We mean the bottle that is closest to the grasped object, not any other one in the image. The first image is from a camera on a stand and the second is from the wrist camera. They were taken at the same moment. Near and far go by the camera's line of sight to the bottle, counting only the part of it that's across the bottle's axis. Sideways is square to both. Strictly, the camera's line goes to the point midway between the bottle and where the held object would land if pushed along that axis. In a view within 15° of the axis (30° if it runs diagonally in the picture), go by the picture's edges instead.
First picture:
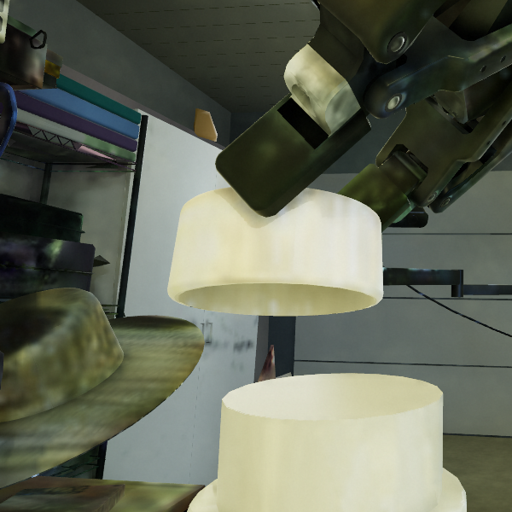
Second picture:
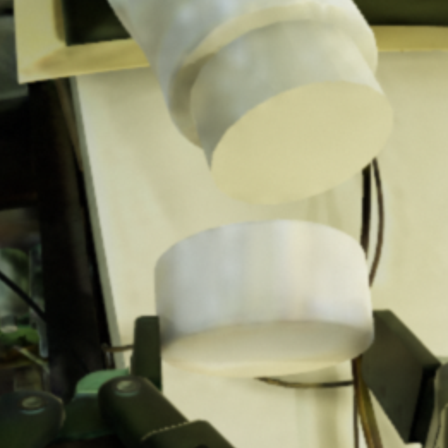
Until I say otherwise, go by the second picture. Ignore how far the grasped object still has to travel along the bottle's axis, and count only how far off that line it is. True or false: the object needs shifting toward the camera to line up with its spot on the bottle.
True
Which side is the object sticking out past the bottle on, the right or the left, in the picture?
left
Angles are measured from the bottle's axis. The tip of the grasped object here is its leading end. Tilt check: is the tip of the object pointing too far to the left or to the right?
right
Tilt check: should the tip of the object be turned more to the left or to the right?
left
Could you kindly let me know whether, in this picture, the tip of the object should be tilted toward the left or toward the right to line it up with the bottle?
The tip should be tilted toward the left.
